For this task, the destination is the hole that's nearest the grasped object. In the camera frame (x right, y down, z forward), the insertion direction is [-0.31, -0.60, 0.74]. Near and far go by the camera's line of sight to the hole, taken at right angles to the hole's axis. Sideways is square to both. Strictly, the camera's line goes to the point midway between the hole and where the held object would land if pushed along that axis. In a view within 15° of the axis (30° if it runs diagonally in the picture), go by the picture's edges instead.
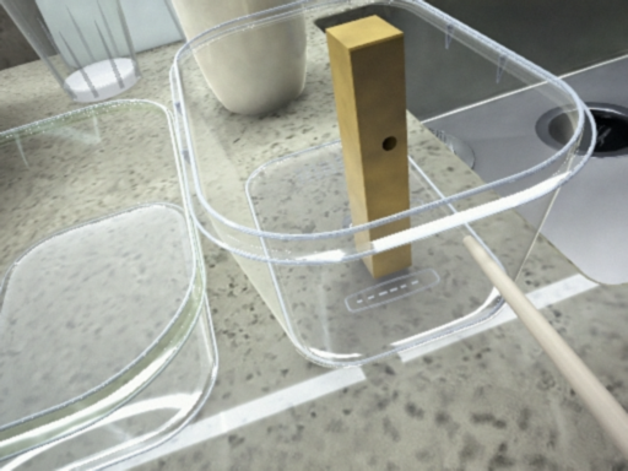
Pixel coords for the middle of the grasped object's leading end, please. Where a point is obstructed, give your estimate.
[466, 238]
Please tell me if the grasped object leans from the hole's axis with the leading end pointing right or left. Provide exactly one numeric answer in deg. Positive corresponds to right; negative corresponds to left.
3
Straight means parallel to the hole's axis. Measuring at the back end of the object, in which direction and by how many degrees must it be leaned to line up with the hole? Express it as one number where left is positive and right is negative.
-3°
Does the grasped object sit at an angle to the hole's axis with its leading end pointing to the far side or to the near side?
Near side
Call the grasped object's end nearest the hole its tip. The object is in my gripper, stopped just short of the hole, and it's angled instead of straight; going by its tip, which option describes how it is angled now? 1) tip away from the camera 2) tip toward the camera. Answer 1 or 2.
2
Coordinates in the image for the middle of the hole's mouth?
[389, 143]
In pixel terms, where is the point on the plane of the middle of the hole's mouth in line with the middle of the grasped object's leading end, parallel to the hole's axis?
[382, 145]
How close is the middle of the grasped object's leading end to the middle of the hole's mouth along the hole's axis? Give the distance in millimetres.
54.5 mm
